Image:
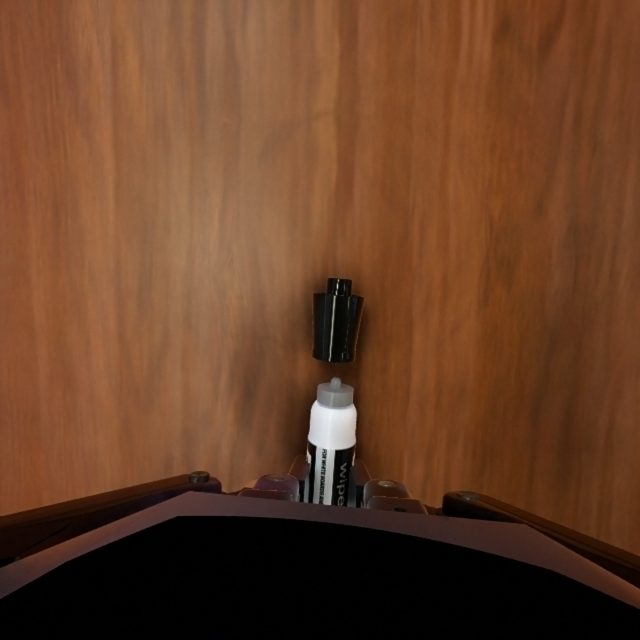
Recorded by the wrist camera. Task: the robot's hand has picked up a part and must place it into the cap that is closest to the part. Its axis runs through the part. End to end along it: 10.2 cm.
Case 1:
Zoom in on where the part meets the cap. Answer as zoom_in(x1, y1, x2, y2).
zoom_in(250, 350, 420, 520)
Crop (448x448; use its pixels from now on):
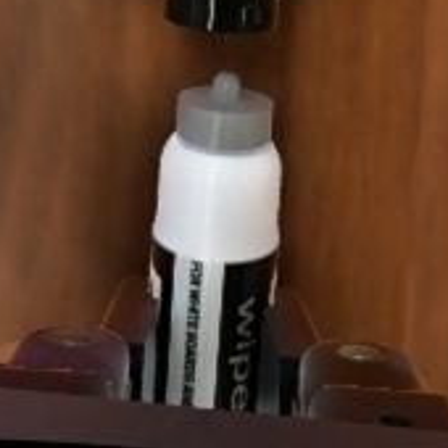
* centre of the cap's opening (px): (219, 21)
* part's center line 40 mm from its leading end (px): (207, 350)
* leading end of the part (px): (227, 72)
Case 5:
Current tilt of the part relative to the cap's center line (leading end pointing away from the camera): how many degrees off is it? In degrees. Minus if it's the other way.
0
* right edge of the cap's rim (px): (271, 26)
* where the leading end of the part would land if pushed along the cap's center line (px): (231, 22)
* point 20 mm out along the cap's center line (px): (206, 163)
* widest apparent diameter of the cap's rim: 103 px
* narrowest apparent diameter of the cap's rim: 21 px
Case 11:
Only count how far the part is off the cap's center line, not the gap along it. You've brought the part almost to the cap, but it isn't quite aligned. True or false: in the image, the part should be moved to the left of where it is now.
True
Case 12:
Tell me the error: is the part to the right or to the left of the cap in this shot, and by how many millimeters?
To the right, 1.8 millimeters
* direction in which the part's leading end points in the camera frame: [0.07, -0.99, -0.10]
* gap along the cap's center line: 6.9 mm
